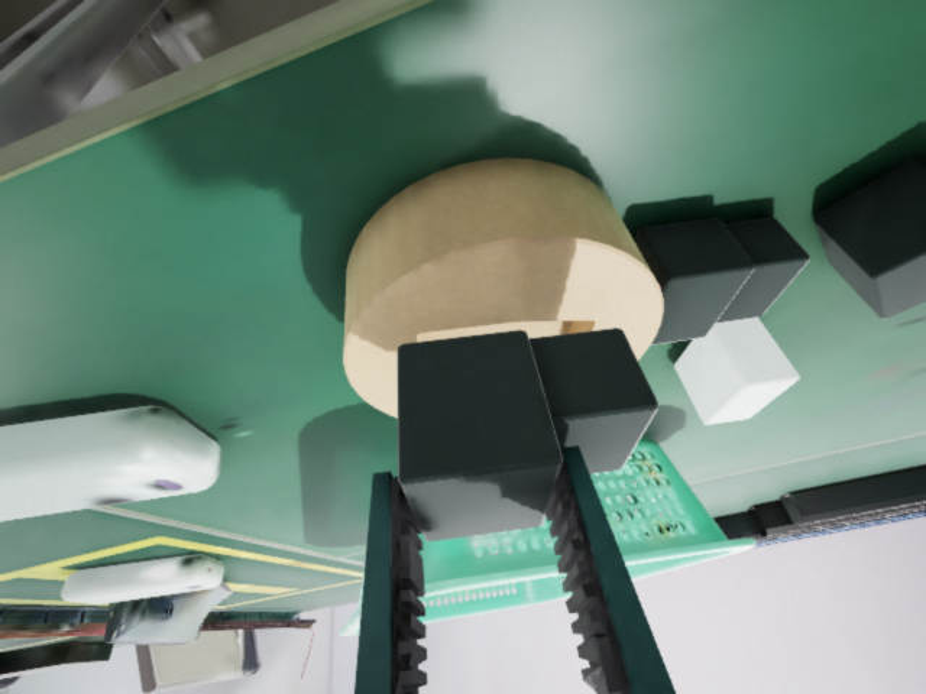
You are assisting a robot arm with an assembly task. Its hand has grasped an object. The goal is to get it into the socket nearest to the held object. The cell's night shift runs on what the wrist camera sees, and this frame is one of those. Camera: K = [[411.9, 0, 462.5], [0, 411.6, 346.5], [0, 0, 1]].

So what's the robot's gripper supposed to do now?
Swing the object's back end 4.8 deg away from the viewer, pivoting on its leading end. Move the object 29.5 mm away from the viewer. Then guide it straight in.
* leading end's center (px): [509, 378]
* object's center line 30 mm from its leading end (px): [530, 471]
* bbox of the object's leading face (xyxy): [397, 325, 619, 426]
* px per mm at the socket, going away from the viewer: 1.3
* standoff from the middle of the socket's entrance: 24.8 mm
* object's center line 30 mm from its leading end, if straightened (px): [532, 474]
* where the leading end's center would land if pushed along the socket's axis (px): [494, 316]
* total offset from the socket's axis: 29.5 mm
